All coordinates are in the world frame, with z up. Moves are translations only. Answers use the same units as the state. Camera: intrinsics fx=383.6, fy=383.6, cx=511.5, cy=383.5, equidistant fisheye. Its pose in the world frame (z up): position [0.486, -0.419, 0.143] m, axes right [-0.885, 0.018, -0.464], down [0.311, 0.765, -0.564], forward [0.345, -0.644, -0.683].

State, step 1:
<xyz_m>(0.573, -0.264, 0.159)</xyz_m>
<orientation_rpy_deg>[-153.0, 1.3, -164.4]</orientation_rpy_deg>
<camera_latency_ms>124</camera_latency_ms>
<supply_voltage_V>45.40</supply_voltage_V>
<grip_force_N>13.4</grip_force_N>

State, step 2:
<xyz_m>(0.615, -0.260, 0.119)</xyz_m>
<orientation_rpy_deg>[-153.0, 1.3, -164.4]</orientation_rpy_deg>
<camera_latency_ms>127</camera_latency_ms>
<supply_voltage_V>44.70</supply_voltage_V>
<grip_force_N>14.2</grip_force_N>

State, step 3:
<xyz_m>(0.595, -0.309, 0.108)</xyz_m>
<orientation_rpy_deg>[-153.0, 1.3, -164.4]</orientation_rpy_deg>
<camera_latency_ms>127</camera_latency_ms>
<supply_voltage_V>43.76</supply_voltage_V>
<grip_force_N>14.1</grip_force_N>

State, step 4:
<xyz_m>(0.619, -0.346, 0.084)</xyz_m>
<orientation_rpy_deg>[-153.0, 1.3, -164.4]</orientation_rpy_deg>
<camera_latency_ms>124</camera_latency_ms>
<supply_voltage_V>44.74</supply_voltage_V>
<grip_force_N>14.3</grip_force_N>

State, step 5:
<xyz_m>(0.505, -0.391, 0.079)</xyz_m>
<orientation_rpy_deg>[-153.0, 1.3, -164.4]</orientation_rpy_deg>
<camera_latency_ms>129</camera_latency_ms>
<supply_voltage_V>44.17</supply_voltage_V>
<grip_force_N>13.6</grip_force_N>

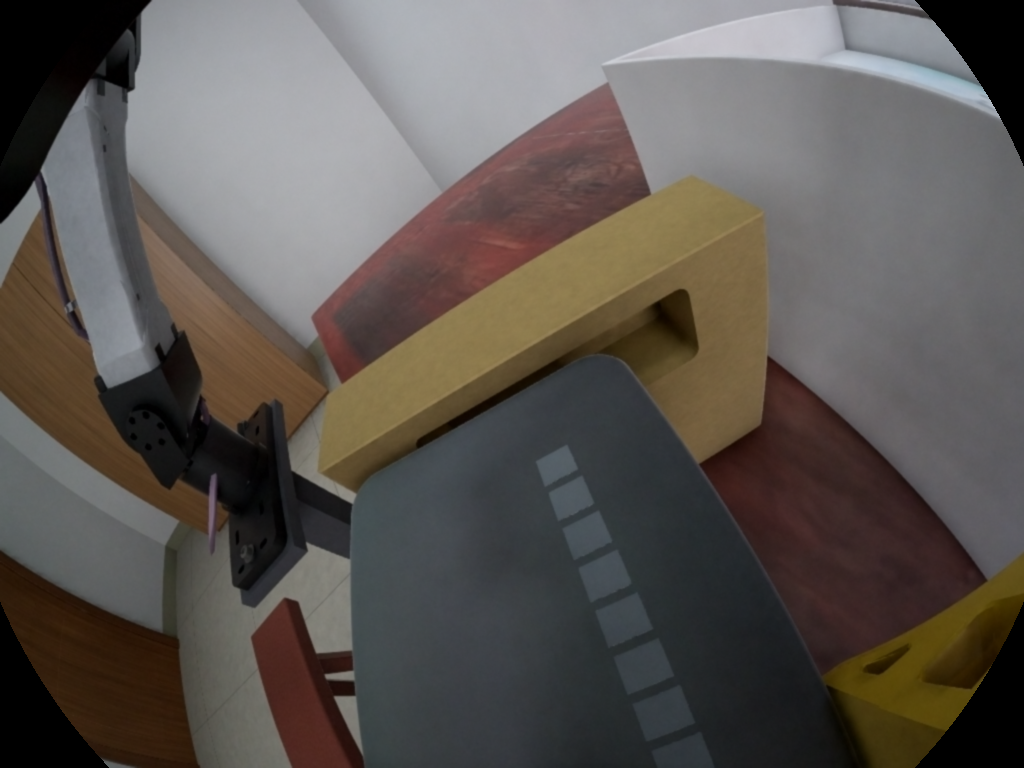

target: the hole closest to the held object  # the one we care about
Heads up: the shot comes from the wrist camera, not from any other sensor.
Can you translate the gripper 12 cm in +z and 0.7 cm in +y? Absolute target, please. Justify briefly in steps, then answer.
Now at (0.505, -0.391, 0.079)
Move by (0.000, 0.007, 0.120)
x: 0.505 + 0.000 = 0.505
y: -0.391 + 0.007 = -0.384
z: 0.079 + 0.120 = 0.199
Final answer: (0.505, -0.384, 0.199)
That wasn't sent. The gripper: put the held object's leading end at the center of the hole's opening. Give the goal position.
(0.486, -0.398, 0.078)
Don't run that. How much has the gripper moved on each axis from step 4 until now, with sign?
(-0.114, -0.045, -0.005)
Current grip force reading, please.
13.6 N
